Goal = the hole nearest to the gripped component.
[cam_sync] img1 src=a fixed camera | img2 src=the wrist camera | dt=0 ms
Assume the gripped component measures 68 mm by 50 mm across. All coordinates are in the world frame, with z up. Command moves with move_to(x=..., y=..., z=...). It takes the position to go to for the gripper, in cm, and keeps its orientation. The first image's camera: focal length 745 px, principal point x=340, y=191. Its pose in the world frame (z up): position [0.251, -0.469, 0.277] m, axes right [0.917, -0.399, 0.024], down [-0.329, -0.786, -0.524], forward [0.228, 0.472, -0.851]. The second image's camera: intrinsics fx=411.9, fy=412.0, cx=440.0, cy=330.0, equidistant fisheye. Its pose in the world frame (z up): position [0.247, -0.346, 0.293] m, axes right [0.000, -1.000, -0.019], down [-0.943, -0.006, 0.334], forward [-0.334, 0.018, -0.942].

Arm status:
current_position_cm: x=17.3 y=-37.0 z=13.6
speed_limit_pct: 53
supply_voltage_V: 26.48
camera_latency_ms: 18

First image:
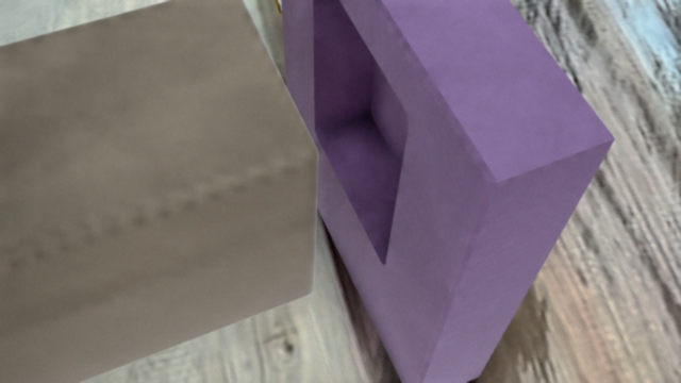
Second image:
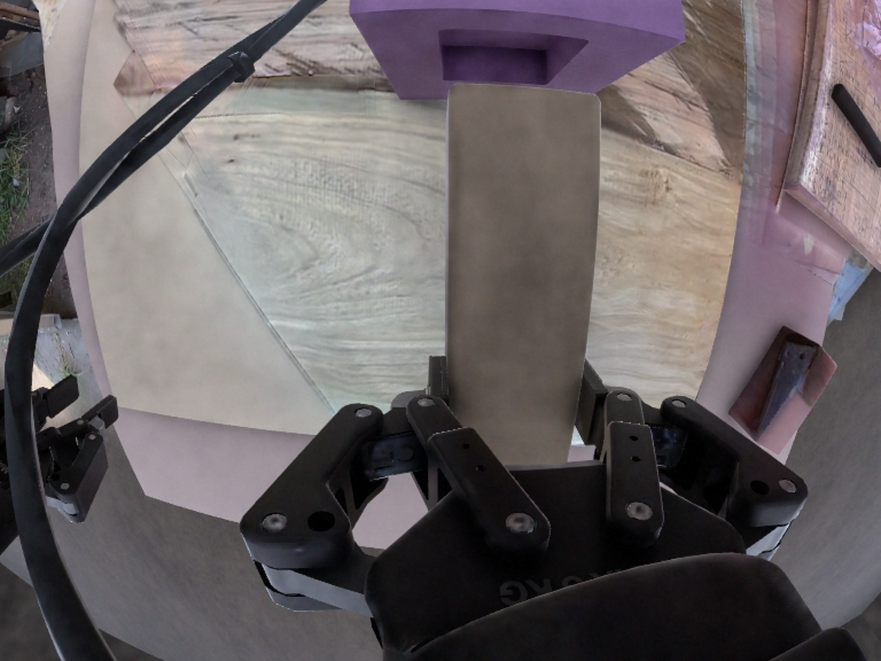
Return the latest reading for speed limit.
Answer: 53%

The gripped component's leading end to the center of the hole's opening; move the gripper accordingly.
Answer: move_to(x=19.3, y=-36.8, z=13.3)
